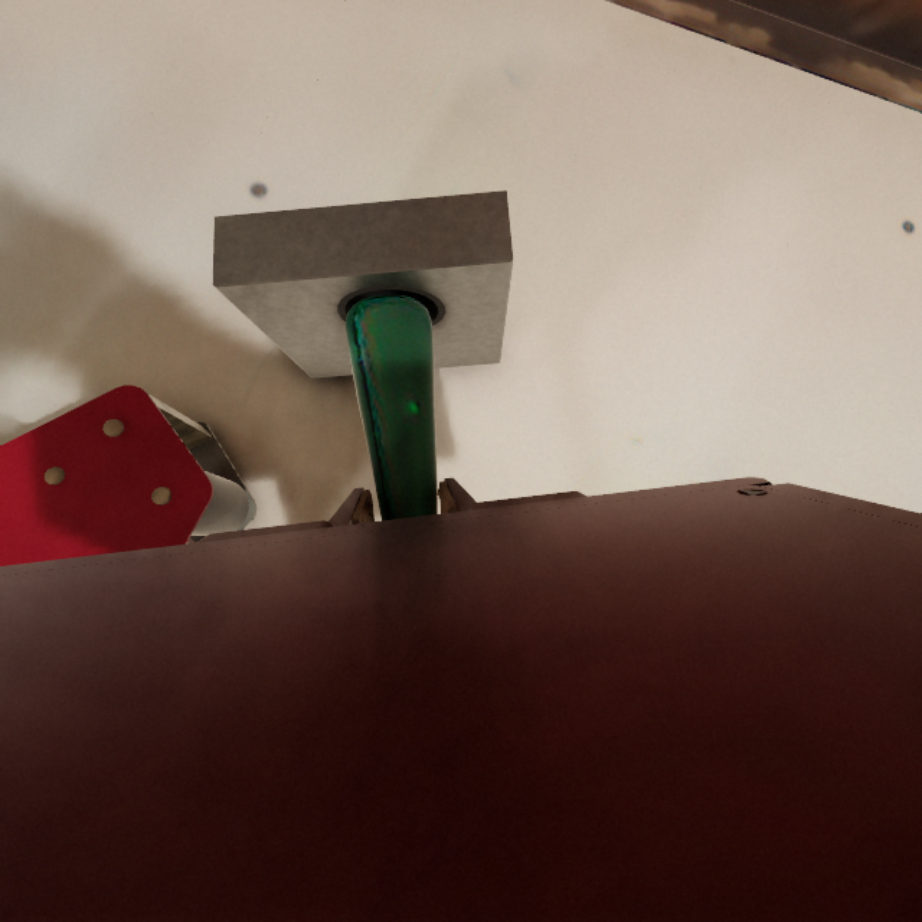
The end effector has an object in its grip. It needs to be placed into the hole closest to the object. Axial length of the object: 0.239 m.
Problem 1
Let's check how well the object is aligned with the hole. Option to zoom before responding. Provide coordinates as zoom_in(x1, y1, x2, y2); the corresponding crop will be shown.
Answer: zoom_in(210, 210, 560, 560)
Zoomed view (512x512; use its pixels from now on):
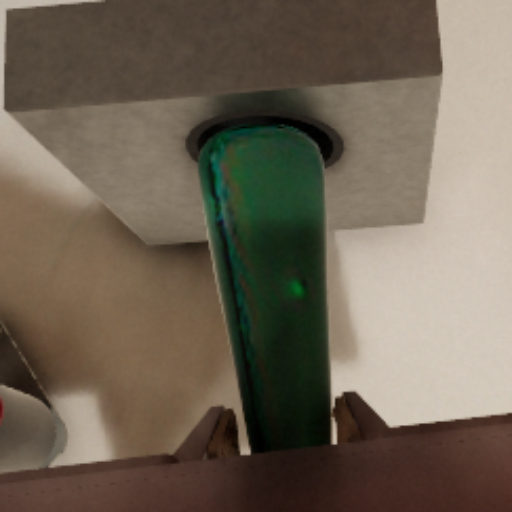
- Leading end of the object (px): (259, 146)
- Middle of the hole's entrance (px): (266, 149)
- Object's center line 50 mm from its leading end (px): (280, 334)
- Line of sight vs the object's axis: 61 degrees
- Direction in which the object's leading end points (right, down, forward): [-0.13, -0.98, 0.16]

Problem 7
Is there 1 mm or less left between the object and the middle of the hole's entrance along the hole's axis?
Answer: Yes
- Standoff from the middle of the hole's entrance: 0 mm
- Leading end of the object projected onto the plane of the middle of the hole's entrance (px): (259, 145)
